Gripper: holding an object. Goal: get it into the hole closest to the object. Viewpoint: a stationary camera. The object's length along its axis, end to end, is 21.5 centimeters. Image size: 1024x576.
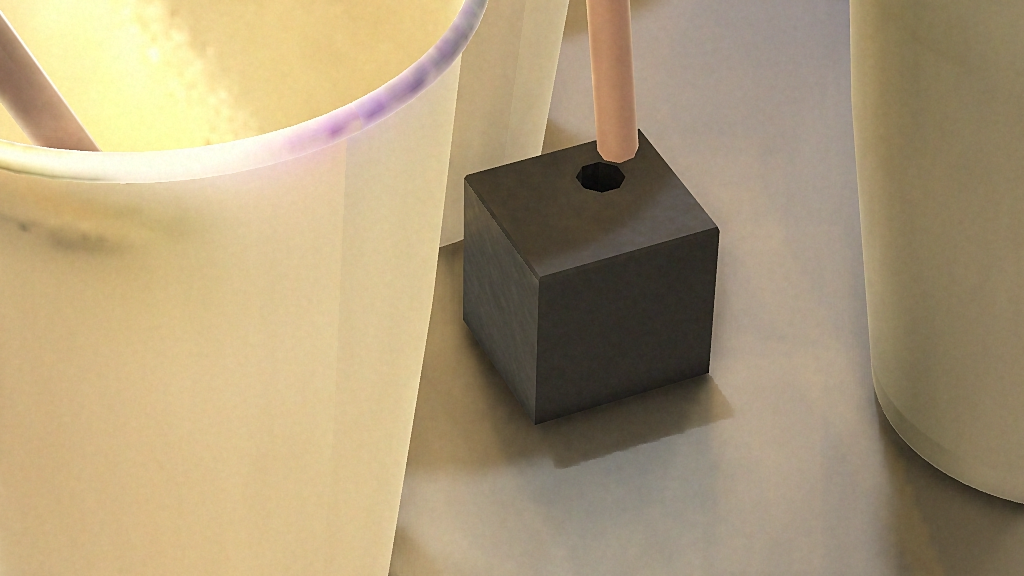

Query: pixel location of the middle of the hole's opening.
(600, 177)

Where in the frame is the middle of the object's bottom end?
(618, 149)

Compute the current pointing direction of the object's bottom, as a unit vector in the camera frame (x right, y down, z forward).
[0.07, 0.67, 0.74]

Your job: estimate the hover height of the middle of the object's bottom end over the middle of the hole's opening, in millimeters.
10.0 mm

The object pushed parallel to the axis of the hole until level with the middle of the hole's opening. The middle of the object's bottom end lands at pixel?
(615, 205)

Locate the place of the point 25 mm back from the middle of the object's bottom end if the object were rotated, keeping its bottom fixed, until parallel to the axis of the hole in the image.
(625, 2)

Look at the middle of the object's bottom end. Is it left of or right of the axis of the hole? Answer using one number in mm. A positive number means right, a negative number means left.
2.3

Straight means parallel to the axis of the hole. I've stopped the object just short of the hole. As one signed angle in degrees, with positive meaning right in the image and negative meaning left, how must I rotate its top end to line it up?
5°

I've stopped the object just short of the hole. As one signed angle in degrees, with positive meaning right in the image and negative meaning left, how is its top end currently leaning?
-5°

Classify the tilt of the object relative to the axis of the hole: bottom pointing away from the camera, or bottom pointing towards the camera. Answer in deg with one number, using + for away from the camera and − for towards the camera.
8

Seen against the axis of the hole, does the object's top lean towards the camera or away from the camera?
towards

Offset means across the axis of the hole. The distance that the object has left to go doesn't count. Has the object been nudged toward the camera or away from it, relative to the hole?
Toward it
